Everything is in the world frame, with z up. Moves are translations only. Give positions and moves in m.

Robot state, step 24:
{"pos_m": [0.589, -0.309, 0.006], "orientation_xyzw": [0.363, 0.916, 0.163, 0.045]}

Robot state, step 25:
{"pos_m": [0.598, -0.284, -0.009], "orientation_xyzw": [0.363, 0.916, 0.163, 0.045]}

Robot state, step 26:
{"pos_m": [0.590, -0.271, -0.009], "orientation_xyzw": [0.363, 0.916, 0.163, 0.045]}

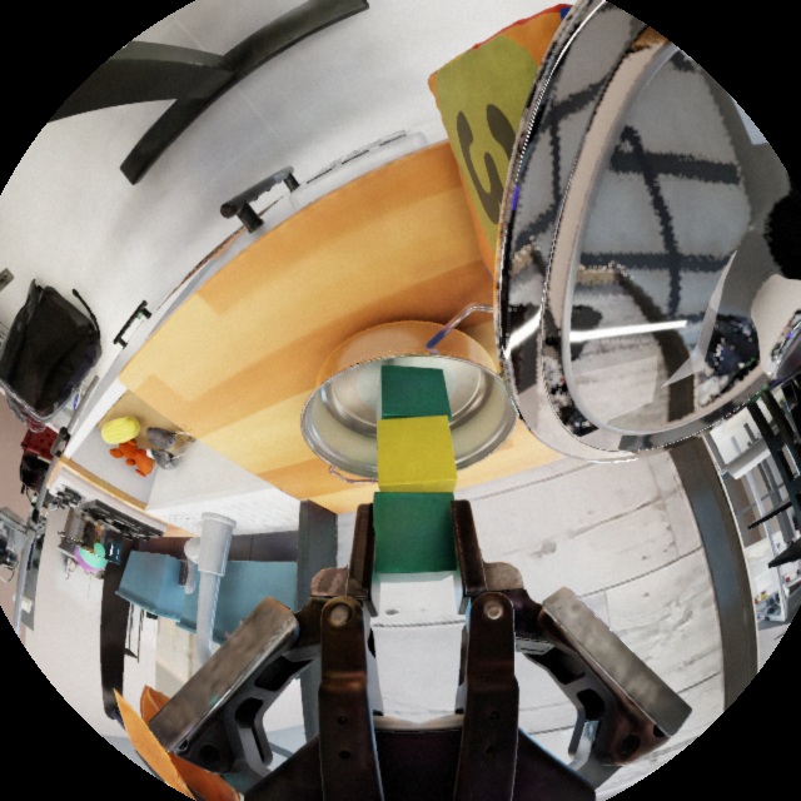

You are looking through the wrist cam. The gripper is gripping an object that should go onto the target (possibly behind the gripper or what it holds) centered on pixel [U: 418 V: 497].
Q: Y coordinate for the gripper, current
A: -0.271 m
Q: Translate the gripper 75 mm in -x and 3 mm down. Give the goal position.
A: [0.515, -0.271, -0.012]
